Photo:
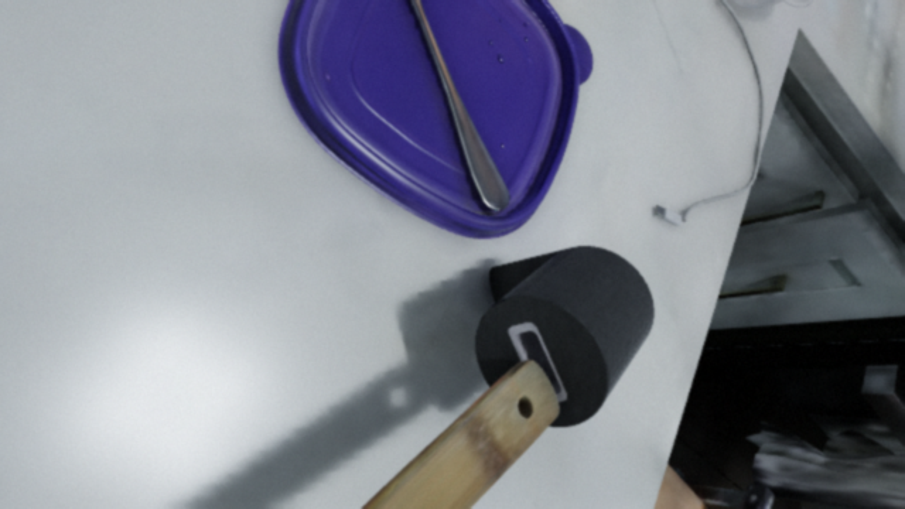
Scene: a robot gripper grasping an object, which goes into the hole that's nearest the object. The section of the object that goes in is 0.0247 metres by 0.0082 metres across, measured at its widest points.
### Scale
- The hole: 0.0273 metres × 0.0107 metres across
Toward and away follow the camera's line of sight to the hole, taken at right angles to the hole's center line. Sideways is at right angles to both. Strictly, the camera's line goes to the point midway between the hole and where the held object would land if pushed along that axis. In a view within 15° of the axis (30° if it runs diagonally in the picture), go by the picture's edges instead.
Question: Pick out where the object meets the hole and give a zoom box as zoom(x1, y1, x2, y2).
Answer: zoom(410, 299, 620, 509)
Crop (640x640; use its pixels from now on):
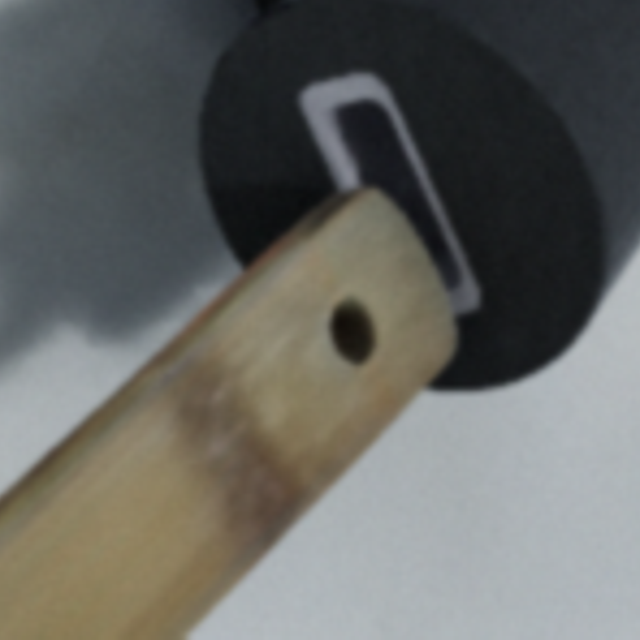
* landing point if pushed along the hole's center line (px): x=412, y=252
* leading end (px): x=410, y=255

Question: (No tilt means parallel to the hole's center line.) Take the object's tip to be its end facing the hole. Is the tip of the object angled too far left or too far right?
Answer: Too far right

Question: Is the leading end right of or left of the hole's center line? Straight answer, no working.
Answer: right
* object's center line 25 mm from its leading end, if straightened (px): x=321, y=358
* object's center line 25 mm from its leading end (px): x=301, y=360
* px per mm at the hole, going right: 8.1

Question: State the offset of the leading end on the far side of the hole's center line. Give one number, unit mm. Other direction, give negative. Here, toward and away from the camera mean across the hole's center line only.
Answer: 4

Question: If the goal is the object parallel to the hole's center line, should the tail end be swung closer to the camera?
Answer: yes

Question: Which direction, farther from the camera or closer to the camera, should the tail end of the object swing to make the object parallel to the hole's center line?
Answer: closer

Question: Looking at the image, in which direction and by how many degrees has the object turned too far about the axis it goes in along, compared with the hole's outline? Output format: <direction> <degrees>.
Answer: counterclockwise 4.5
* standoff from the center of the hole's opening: 1 mm
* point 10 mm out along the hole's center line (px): x=355, y=236
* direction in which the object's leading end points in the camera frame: [0.62, -0.35, 0.70]
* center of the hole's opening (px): x=389, y=198
